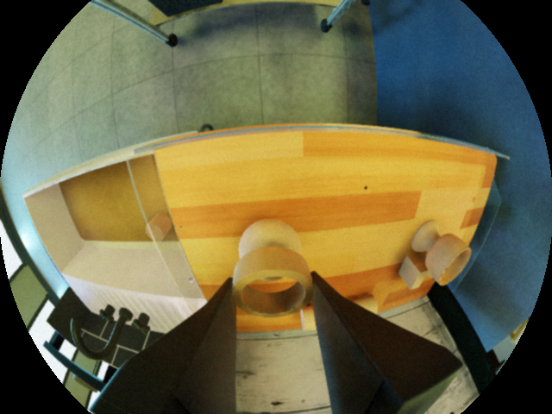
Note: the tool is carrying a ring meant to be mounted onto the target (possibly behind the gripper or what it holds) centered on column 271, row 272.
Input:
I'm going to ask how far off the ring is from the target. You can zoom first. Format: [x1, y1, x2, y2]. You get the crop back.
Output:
[220, 200, 340, 320]
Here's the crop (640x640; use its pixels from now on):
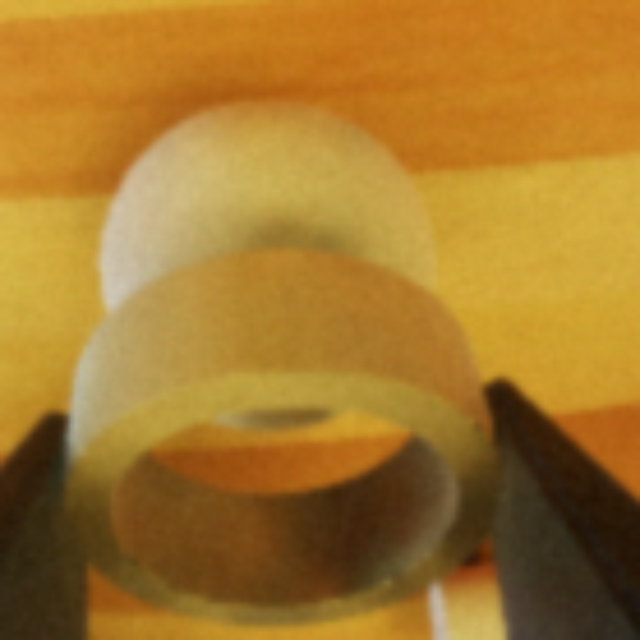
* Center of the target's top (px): (274, 384)
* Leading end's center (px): (276, 400)
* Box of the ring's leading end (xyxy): [77, 248, 473, 516]
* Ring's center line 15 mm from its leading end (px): (285, 517)
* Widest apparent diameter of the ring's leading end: 399 px
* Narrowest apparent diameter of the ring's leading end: 266 px
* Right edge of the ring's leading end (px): (474, 385)
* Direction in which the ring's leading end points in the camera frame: [-0.07, -0.46, 0.89]
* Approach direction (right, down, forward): [-0.05, -0.45, 0.89]
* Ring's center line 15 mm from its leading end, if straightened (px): (283, 516)
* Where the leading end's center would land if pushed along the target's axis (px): (275, 371)
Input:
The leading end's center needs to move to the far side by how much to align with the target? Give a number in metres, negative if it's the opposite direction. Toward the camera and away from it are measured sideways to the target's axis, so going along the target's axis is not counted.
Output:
0.0021
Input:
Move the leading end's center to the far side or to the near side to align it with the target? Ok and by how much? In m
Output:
Far side, 0.0021 m
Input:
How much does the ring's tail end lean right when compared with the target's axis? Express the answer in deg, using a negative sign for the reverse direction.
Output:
0.6
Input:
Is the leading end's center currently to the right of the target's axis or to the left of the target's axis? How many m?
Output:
Right, 0.0001 m
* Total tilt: 0.8 degrees
